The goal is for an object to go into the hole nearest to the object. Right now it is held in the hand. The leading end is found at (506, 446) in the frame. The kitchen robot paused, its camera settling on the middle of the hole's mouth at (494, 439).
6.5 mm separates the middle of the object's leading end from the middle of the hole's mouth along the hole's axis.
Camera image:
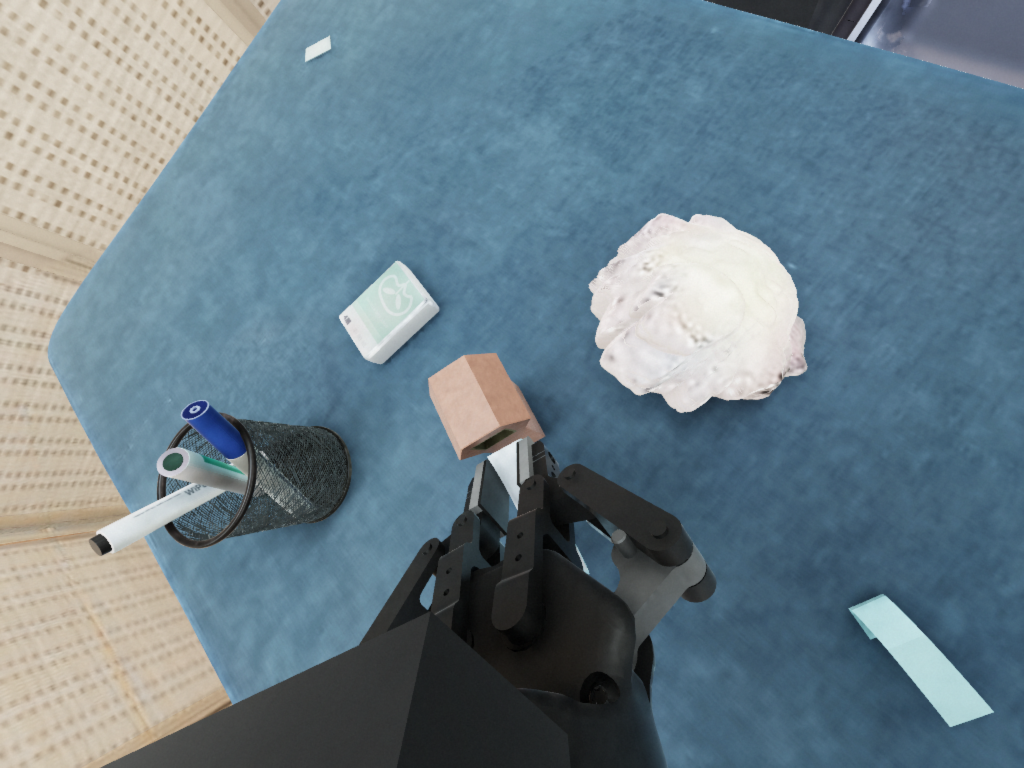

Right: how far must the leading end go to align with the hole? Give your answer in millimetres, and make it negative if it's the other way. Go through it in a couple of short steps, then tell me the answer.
Leading end at (506, 446), hole at (494, 439)
Gap along the axis ≈ 6.5 mm
Pushed straight in, it lands at (500, 435)
Its miss has a component of 7.2 px right
Scale that way ≈ 1.8 px/mm
Offset = 7.2 / 1.8 = 4.0 mm
Answer: -4.0

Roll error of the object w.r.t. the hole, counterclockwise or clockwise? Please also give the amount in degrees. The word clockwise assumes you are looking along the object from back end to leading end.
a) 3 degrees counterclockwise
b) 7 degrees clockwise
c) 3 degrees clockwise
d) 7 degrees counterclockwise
b

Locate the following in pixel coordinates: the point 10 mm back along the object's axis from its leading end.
(514, 462)

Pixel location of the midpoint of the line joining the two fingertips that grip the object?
(512, 470)

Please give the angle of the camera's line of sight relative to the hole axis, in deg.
78 degrees

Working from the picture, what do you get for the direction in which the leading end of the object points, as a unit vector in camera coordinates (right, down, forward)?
[-0.44, -0.85, 0.29]
